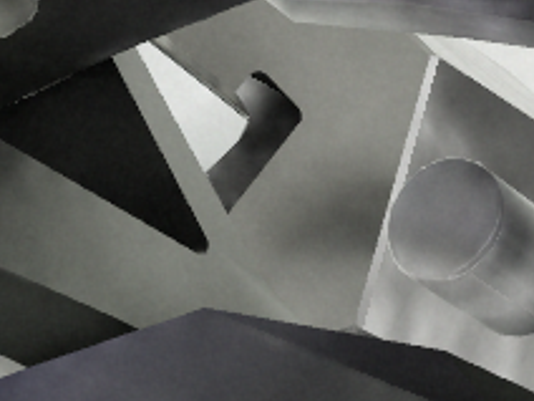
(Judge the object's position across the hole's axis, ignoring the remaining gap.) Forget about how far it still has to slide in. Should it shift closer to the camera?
No

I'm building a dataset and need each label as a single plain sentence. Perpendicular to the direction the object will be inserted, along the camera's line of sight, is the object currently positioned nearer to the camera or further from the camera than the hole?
It is positioned nearer to the camera.

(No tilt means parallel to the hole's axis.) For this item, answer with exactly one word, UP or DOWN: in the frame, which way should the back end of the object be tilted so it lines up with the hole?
DOWN

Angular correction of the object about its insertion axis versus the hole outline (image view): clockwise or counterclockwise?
counterclockwise

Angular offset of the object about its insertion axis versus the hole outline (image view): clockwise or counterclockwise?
clockwise

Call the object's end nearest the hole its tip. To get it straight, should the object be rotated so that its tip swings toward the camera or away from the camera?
Away from the camera

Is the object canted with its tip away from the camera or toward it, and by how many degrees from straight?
Tip toward the camera, 3°

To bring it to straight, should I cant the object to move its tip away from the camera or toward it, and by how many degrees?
Tip away from the camera, 3°
